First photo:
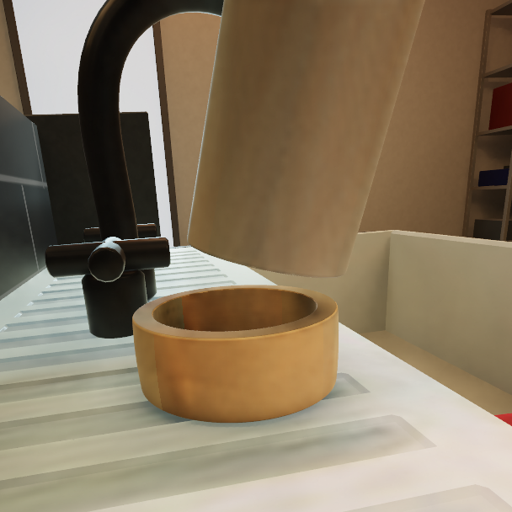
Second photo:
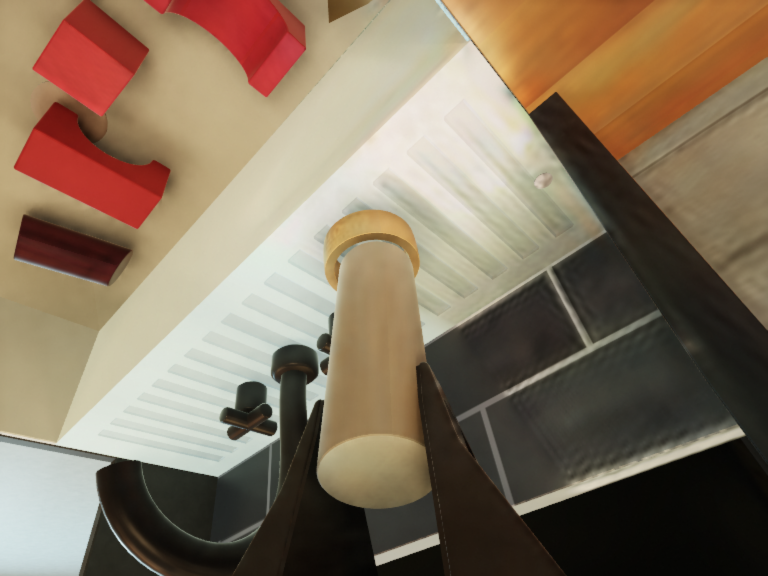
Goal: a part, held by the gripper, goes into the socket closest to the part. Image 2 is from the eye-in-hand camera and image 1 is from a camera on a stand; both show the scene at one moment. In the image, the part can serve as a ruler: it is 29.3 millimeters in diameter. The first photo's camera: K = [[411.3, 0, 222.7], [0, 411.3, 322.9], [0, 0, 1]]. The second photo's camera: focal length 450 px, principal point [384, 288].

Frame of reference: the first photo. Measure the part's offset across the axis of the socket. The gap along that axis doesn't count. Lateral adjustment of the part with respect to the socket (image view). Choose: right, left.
Left

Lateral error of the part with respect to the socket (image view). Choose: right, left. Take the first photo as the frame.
Right

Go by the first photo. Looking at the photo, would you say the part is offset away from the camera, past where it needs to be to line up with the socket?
No

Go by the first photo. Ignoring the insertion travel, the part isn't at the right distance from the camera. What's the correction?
Move it farther from the camera.

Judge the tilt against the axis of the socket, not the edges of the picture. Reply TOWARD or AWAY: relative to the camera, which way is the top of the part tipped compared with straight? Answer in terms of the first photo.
TOWARD

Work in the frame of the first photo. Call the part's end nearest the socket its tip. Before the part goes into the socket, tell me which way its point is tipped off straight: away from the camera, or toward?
Away

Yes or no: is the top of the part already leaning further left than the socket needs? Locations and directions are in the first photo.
no
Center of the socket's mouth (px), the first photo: [233, 305]
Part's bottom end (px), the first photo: [265, 256]
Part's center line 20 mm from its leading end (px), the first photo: [291, 139]
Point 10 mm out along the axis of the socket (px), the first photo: [231, 255]
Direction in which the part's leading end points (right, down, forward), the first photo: [-0.18, 0.93, 0.32]
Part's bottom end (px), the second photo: [376, 273]
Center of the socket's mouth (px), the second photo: [372, 269]
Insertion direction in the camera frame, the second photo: [-0.12, -0.73, 0.67]
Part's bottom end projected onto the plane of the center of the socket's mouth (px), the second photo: [373, 256]
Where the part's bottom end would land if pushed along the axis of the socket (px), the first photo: [267, 309]

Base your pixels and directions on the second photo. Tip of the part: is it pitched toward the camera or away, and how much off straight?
Away, 14°

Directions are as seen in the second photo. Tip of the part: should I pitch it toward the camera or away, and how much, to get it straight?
Toward, 14°
